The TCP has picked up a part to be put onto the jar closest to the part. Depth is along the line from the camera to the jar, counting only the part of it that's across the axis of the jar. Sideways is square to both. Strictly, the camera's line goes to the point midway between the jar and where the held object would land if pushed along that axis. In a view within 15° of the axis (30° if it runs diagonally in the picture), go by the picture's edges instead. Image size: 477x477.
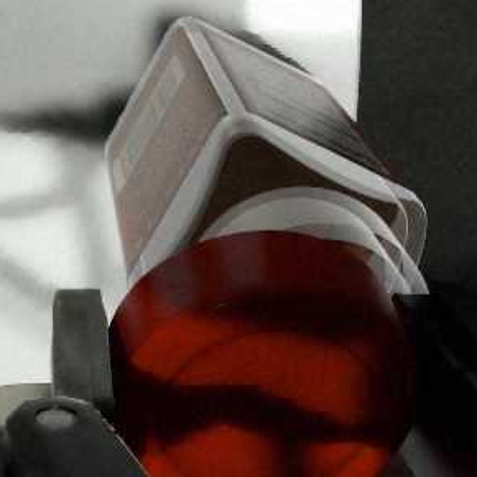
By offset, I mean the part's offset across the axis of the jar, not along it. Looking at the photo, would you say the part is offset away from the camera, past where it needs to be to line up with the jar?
No

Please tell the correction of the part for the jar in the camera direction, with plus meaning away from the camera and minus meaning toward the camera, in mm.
+6.4 mm

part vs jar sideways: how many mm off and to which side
10.0 mm, left

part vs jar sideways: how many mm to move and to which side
10.0 mm, right

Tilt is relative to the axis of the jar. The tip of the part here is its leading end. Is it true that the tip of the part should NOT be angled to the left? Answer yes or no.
no

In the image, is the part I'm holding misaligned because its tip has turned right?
Yes

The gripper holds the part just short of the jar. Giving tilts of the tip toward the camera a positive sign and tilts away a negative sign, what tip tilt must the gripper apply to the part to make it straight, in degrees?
-9°

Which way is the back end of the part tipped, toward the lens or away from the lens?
Away from the lens
